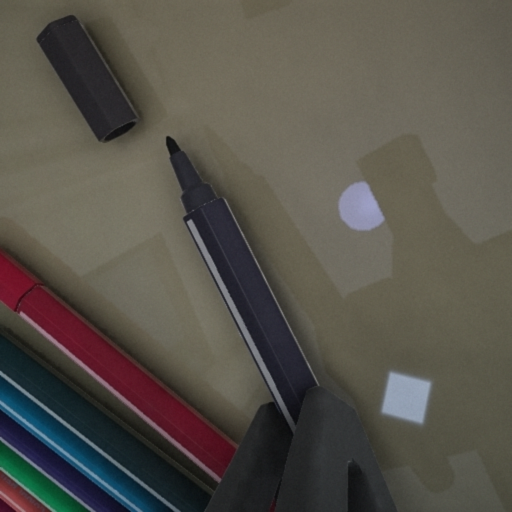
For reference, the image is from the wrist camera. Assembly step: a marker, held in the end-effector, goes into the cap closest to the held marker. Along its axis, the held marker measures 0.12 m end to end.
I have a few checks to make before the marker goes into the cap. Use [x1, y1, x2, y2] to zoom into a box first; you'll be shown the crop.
[20, 50, 310, 340]
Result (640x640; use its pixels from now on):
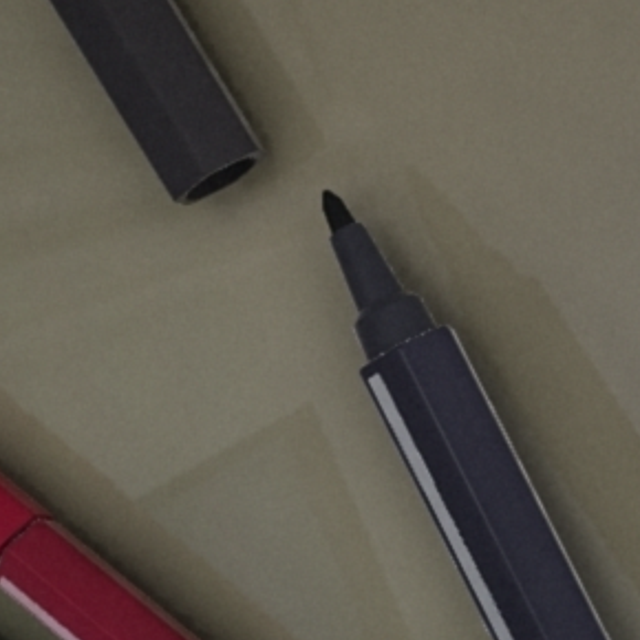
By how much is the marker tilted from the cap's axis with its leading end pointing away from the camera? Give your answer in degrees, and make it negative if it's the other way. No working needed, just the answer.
6
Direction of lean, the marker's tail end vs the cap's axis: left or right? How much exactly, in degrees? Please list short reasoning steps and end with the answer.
Leading end at (324, 189)
30 mm back along its center line: (462, 461)
If it were straight, that would be at (481, 449)
The difference has a component of 23.7 px left
At about 10.07 px/mm, that's 23.7 / 10.07 = 2.4 mm
Its tail end leans asin(2.4 / 30) = 5° that way, so its leading end points right
Final answer: Left, 5°
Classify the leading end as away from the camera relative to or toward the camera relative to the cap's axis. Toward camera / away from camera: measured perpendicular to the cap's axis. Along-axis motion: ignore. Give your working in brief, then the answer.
Leading end at (324, 189), cap at (221, 178)
Gap along the axis ≈ 7.6 mm
Pushed straight in, it lands at (283, 120)
Its miss has a component of 19.1 px toward the camera
Scale that way ≈ 2.2 px/mm
Offset = 19.1 / 2.2 = 8.7 mm
Final answer: Toward
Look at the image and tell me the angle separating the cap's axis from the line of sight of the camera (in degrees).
78°
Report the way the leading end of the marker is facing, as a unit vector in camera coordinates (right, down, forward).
[-0.45, -0.89, 0.01]
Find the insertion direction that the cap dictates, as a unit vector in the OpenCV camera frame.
[-0.51, -0.85, -0.10]
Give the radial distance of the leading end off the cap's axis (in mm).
12.0 mm
